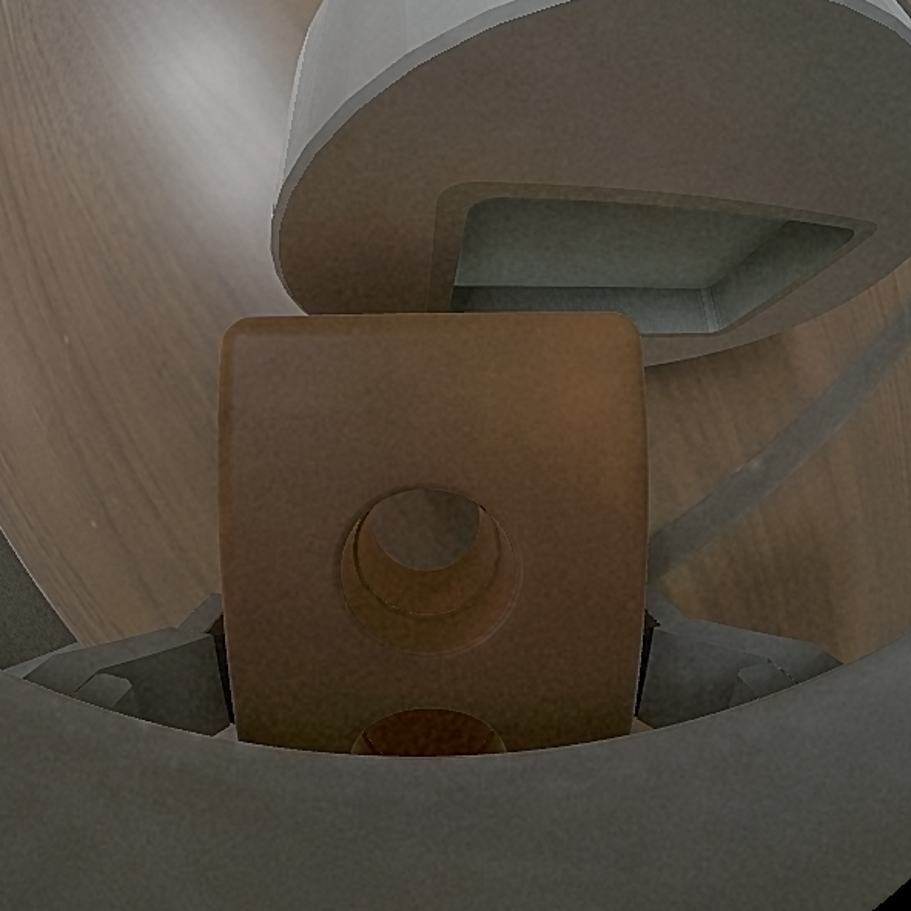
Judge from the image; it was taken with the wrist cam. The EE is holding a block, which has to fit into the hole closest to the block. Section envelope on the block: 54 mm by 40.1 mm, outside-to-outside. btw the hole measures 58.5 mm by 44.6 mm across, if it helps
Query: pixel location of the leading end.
(430,339)
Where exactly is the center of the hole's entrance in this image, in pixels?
(641,286)
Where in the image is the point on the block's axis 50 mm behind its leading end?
(433,649)
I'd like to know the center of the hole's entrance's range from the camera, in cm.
8.1 cm
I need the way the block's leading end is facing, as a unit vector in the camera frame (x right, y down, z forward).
[-0.01, -0.98, 0.19]
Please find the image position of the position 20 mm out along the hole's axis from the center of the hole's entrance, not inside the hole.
(660,415)
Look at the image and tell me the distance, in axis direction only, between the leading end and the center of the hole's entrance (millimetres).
5.0 mm
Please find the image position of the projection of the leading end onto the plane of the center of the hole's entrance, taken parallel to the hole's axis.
(429,309)
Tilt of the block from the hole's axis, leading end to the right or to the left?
Right
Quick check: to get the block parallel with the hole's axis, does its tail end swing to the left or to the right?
Right
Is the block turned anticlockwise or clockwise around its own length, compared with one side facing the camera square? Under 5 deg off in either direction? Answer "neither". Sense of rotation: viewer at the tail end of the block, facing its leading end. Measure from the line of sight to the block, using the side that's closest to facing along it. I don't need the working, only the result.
neither
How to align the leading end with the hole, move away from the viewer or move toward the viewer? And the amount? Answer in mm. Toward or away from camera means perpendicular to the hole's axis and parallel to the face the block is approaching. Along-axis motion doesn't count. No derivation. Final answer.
Toward, 0.1 mm
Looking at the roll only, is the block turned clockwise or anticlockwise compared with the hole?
Anticlockwise
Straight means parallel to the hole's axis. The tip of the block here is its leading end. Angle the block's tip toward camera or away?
away
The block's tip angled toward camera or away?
toward
